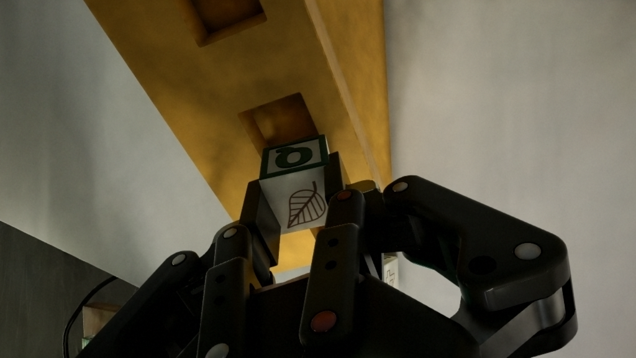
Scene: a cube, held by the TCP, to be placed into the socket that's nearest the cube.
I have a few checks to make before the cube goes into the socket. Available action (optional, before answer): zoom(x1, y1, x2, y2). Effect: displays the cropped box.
zoom(180, 20, 430, 270)
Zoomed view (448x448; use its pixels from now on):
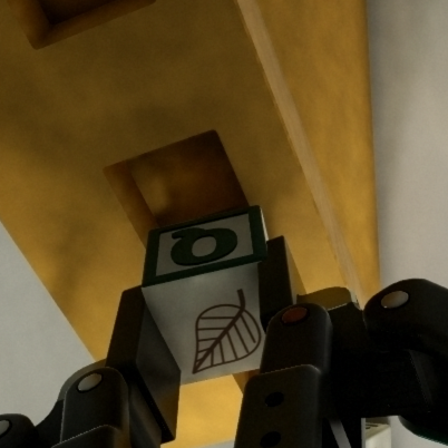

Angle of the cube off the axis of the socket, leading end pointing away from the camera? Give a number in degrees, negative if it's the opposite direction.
7.5

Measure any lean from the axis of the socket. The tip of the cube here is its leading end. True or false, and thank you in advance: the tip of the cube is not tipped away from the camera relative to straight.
False
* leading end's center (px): [217, 265]

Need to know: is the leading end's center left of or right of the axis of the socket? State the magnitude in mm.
right, 11.7 mm

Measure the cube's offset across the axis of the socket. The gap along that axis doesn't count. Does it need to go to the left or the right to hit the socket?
left
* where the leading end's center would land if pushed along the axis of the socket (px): [220, 237]

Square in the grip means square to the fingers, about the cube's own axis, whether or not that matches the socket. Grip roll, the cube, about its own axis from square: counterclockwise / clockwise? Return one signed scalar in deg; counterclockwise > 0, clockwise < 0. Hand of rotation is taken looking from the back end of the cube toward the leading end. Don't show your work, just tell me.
-7.6
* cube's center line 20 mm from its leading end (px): [218, 303]

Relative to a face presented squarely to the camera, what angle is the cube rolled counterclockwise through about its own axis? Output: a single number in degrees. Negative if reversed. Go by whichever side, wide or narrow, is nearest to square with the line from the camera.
12.1

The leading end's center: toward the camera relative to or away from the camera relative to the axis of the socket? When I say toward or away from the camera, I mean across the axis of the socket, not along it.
away

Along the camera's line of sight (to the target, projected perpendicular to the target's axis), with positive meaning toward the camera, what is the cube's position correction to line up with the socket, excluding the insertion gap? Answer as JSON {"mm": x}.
{"mm": 10.3}

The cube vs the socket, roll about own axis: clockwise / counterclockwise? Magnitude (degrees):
clockwise, 8.4°

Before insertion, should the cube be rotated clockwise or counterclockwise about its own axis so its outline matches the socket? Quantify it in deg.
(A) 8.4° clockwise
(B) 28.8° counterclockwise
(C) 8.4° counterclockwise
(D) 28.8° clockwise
C
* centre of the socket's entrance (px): [182, 200]
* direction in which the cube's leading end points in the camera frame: [-0.05, -0.50, 0.86]
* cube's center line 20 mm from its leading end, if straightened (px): [212, 311]
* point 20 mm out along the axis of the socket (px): [175, 240]
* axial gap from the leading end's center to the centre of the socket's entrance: 13.6 mm

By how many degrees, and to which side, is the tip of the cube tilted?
3.5° to the left

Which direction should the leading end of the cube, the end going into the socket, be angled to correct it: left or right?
right
